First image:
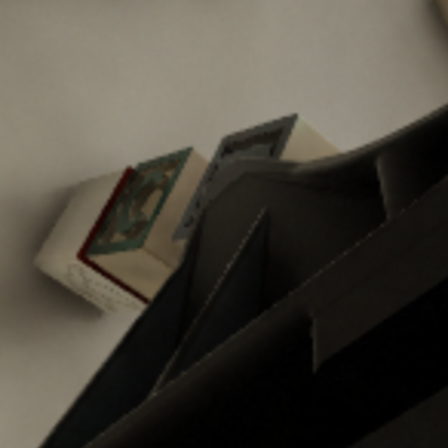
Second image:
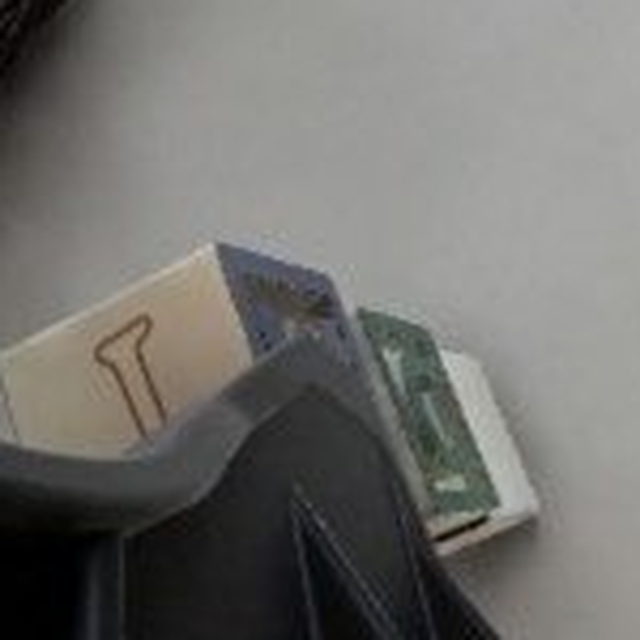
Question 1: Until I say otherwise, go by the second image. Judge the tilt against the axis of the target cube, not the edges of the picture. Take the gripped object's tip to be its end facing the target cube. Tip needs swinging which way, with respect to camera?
Away from the camera.

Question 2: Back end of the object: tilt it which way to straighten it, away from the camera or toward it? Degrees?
Toward the camera, 2°

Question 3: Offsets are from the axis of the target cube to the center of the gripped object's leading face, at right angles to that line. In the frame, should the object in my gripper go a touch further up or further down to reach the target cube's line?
down

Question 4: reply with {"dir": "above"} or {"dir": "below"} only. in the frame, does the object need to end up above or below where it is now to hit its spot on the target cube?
{"dir": "below"}

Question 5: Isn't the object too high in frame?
Yes
